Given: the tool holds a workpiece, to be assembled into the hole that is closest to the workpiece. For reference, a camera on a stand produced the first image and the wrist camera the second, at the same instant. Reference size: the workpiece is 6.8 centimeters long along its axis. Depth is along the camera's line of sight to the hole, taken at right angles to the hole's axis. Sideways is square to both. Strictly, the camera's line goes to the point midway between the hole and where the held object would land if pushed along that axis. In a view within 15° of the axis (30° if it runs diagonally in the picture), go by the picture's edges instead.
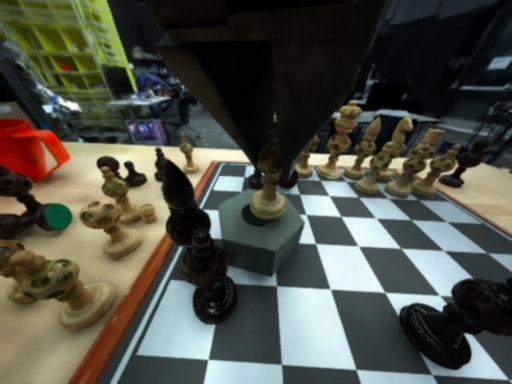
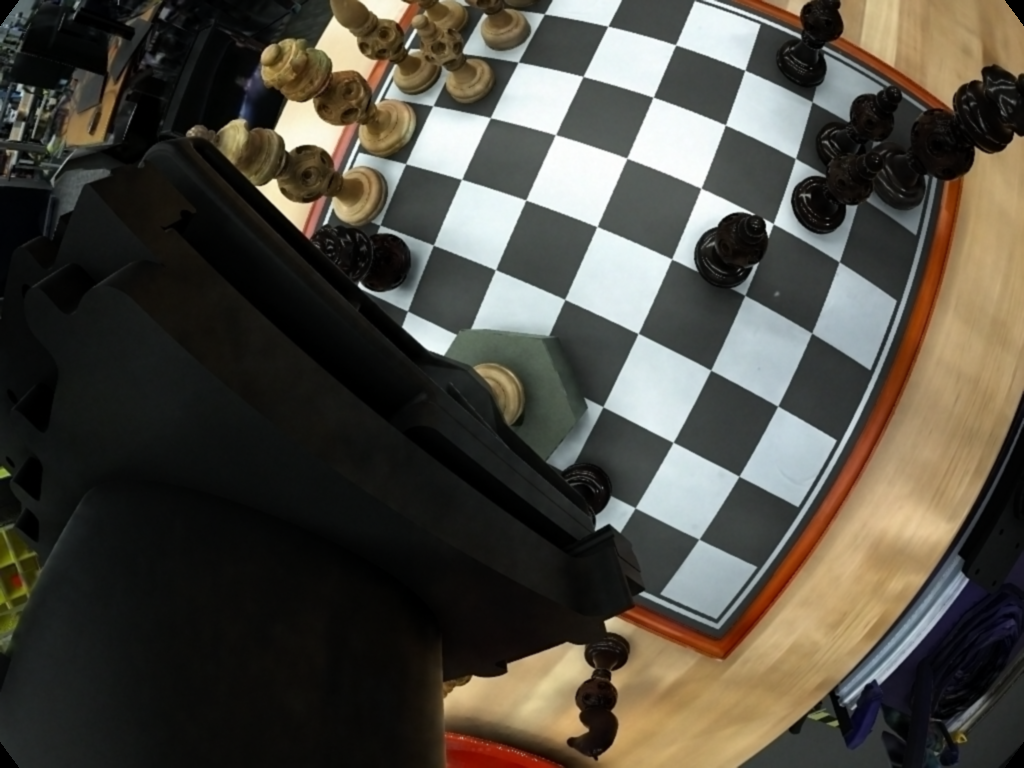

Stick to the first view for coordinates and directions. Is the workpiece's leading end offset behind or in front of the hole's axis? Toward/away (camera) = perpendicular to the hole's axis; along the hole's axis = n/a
behind
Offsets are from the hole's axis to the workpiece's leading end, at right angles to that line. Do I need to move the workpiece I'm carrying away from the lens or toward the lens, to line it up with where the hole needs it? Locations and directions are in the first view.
I need to move it toward the lens.
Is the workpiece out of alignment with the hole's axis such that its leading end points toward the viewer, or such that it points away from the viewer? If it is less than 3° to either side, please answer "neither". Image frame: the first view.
neither
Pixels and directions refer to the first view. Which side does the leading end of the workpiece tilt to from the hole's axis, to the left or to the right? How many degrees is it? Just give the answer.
left, 1°
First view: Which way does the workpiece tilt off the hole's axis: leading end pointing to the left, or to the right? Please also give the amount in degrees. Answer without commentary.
left, 1°
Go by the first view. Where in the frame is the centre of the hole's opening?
(259, 213)
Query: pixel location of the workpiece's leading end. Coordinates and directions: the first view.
(267, 208)
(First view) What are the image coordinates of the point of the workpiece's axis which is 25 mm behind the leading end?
(270, 183)
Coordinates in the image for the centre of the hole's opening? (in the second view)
(493, 408)
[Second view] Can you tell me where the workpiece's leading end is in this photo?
(494, 395)
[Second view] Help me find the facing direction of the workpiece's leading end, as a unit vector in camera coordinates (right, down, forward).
[0.30, -0.12, 0.95]
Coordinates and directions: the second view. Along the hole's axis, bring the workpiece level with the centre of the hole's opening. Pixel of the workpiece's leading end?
(497, 393)
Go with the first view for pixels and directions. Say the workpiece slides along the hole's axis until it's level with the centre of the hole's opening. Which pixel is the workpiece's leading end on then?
(267, 212)
